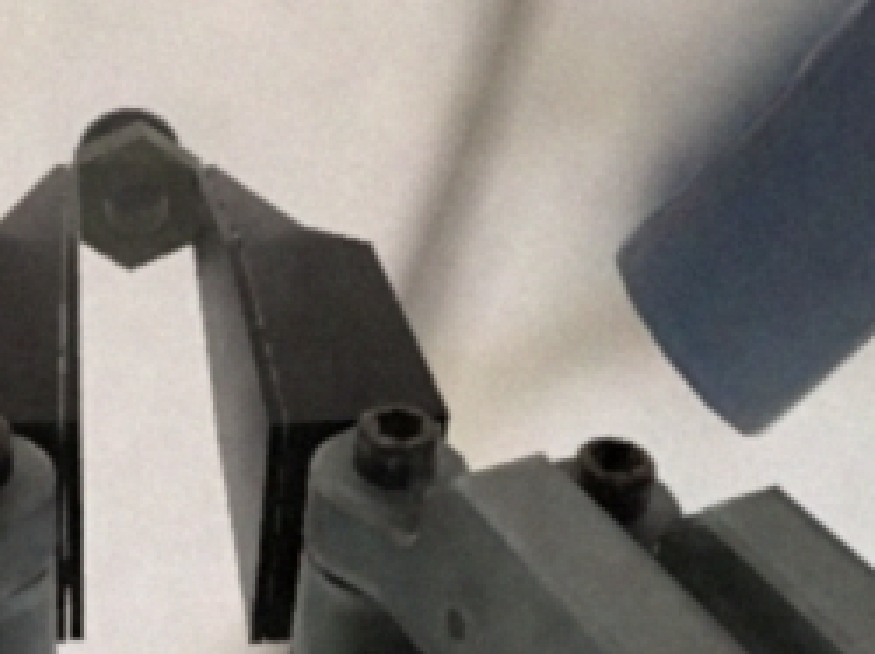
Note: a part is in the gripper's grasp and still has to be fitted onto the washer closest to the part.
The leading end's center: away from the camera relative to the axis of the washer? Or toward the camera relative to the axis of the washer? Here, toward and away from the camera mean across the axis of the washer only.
toward
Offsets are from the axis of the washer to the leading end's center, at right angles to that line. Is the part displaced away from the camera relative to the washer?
No
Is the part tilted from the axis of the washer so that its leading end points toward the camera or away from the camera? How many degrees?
1.5 degrees toward
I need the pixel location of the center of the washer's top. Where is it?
(129, 166)
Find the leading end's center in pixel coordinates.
(133, 184)
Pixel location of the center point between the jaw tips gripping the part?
(134, 184)
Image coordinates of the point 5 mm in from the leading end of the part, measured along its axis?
(136, 203)
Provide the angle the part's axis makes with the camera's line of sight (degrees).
23.9
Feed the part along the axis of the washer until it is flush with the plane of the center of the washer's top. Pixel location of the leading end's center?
(130, 154)
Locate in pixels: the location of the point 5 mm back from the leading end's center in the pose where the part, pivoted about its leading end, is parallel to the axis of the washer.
(135, 202)
